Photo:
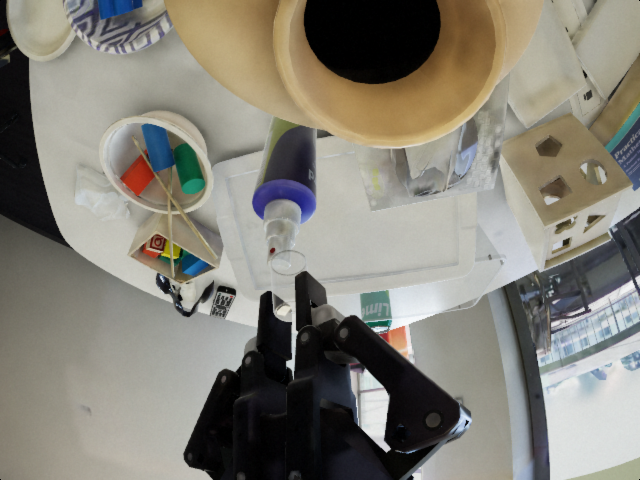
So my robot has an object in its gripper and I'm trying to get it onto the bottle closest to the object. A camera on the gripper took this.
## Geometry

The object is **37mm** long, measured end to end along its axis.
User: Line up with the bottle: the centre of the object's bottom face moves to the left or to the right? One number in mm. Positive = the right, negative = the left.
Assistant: -6
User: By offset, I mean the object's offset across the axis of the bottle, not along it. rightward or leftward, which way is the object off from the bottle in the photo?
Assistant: rightward
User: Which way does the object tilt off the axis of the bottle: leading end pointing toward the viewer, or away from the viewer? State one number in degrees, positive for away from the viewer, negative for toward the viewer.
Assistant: 13.7
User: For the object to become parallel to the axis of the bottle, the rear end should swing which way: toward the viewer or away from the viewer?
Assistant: away
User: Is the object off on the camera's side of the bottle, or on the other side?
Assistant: the camera's side
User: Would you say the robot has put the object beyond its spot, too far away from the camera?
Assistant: No
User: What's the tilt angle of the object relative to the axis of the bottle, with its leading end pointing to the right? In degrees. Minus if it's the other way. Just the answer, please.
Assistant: -6.1
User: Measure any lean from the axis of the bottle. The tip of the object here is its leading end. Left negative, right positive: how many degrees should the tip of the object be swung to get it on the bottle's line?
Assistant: 6.1°
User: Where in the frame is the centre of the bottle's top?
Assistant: (278, 265)
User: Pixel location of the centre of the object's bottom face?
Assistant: (288, 263)
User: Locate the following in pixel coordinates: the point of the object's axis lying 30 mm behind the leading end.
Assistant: (292, 302)
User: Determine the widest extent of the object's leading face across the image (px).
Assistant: 37 px
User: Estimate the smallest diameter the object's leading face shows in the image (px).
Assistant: 25 px
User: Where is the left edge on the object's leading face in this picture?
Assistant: (270, 263)
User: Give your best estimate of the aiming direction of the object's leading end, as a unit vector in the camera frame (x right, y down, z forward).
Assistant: [-0.14, -0.66, 0.74]
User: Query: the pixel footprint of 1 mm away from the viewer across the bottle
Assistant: 0.7
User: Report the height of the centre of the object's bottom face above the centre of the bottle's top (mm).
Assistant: 4 mm
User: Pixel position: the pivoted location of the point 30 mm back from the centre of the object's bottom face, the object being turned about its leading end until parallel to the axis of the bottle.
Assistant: (285, 308)
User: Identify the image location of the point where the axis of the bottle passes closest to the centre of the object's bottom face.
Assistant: (278, 271)
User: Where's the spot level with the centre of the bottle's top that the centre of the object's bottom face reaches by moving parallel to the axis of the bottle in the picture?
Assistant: (289, 257)
